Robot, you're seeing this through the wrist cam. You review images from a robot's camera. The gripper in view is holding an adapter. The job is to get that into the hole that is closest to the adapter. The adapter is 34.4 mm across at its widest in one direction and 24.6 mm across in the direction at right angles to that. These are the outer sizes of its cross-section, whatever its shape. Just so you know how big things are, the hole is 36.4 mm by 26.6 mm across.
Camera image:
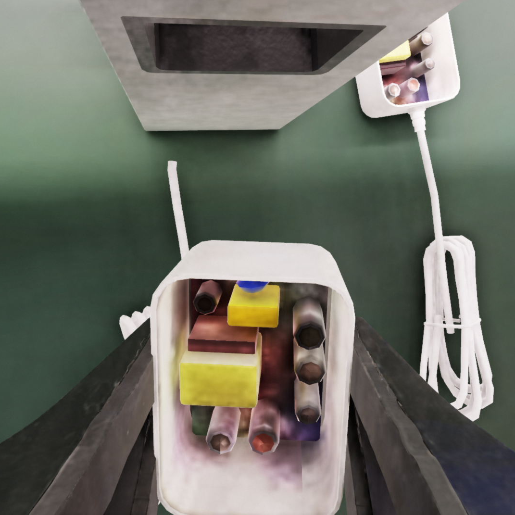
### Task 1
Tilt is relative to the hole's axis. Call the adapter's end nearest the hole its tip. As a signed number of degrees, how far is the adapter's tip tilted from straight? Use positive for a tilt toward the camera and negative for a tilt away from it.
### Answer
+10°
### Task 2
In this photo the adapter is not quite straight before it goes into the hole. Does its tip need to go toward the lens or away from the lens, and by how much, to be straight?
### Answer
Away from the lens, 10°
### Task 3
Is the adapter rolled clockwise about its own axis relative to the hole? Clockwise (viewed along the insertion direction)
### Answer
No
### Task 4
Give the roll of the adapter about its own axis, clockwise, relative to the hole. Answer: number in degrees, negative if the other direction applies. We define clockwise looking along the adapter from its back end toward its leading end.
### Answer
-14
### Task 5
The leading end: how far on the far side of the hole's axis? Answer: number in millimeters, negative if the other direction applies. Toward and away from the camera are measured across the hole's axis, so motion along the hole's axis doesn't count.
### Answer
-2
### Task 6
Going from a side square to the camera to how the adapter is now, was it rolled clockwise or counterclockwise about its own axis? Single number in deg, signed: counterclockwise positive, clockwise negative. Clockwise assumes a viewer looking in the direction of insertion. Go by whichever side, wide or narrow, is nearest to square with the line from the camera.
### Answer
+4
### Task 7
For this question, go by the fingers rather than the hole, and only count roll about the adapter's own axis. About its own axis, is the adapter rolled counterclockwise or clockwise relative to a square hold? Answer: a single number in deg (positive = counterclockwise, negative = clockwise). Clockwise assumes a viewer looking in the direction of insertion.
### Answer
+3
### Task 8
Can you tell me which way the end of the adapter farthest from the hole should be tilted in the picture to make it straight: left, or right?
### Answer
Right
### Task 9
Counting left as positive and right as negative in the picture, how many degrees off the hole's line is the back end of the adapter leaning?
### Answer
4°
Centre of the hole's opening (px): (247, 52)
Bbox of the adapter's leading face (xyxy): [165, 234, 339, 278]
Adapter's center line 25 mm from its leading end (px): (254, 373)
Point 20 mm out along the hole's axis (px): (251, 157)
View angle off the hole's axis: 73°
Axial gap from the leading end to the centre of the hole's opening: 38 mm
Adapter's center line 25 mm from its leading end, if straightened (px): (263, 383)
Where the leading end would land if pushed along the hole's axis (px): (249, 49)
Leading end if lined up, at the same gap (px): (255, 252)
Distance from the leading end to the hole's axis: 2 mm
